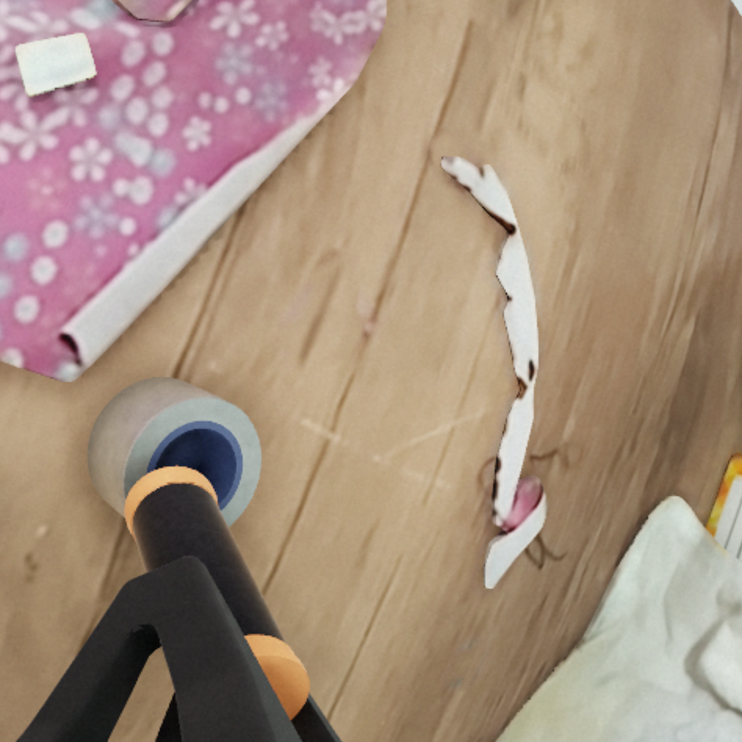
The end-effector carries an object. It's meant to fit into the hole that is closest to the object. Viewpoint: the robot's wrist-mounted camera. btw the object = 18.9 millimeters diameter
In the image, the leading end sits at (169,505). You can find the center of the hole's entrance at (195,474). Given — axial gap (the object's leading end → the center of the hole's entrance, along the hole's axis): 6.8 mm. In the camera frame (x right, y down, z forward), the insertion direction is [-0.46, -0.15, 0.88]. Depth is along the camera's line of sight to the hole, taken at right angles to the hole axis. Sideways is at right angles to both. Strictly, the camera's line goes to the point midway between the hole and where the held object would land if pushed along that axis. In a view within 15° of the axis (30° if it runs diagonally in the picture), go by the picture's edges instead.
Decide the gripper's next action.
Tilt the object's rear end 17° up in the image and 5° away from the camera, pivoting on its leading end. Move the object 8.5 mm up in the image and 5.7 mm away from the camera. Then push it straight in.
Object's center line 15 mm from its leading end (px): (186,546)
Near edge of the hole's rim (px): (163,450)
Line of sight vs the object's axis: 35°
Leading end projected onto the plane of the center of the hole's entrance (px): (155,494)
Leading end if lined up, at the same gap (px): (211,484)
